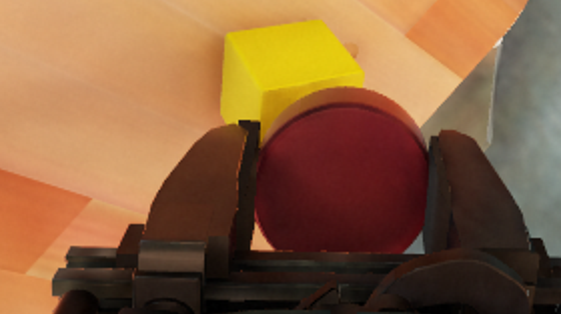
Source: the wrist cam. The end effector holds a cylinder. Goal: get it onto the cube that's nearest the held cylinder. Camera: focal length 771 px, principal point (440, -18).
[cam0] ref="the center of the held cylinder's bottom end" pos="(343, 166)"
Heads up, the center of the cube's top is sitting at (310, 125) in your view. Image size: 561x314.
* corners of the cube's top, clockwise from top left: (262, 92), (366, 72), (352, 154), (254, 179)
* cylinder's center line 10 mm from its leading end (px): (343, 181)
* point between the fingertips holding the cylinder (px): (344, 168)
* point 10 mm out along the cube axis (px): (326, 148)
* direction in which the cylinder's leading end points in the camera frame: [-0.12, -0.13, 0.98]
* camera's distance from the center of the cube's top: 21.4 cm
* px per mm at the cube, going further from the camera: 2.5
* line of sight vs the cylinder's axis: 21.0°
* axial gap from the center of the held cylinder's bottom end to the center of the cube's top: 20.0 mm
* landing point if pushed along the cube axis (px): (311, 117)
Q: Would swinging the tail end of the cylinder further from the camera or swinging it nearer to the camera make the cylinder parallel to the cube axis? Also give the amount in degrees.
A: further, 32.9°
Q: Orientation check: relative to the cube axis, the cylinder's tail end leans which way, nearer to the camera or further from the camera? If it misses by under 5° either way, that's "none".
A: nearer
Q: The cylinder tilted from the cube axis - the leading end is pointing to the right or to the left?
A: right
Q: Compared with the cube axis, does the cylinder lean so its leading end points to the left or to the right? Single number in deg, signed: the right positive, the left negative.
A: 11.9
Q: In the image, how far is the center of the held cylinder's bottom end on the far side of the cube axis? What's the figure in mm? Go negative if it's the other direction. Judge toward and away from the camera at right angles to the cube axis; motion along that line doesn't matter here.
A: -2.3
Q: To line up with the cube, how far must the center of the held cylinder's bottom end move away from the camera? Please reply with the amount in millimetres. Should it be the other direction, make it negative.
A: 2.3
